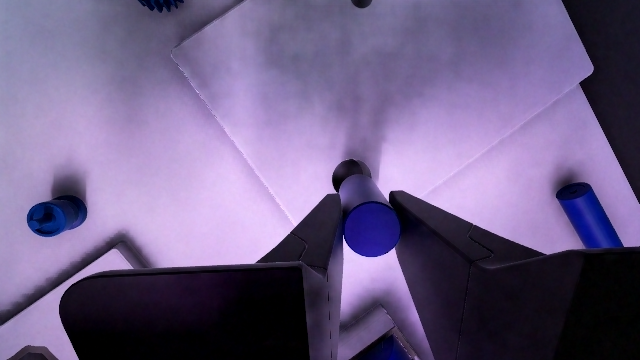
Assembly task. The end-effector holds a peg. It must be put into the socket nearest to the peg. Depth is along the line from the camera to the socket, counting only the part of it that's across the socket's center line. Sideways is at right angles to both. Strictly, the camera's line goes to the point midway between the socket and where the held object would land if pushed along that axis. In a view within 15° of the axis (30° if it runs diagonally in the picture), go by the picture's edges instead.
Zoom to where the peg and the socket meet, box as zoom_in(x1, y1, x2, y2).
zoom_in(290, 110, 450, 270)
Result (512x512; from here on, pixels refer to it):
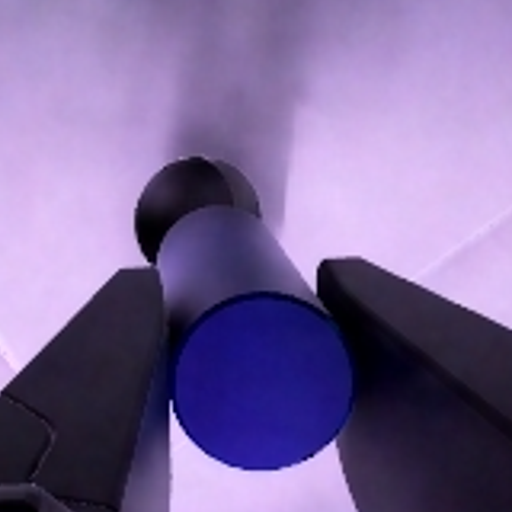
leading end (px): (218, 265)
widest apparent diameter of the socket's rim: 128 px
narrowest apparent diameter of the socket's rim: 123 px
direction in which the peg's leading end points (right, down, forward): [0.03, -0.16, 0.99]
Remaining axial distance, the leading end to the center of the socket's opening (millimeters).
Can't tell exactly from nearly end-on: roughly 0 to 16 mm. A side view would help.
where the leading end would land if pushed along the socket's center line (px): (211, 261)
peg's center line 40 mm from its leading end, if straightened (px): (324, 331)
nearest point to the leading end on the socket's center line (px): (204, 224)
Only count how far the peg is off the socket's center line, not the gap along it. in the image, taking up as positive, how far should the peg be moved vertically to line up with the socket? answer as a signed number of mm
+3.8 mm
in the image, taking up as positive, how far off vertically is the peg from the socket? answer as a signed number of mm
-3.8 mm
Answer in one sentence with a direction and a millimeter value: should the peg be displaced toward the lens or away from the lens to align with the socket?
It should be displaced 4.3 mm toward the lens.
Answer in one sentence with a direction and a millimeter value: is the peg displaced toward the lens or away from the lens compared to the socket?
It is displaced 4.3 mm away from the lens.
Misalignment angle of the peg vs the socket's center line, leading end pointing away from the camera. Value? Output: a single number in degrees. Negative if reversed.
7
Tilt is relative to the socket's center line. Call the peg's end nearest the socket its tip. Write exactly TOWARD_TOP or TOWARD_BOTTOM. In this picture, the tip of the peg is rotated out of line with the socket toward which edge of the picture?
TOWARD_TOP
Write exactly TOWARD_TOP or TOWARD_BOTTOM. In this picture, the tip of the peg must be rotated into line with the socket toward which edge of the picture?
TOWARD_BOTTOM
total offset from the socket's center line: 5.7 mm
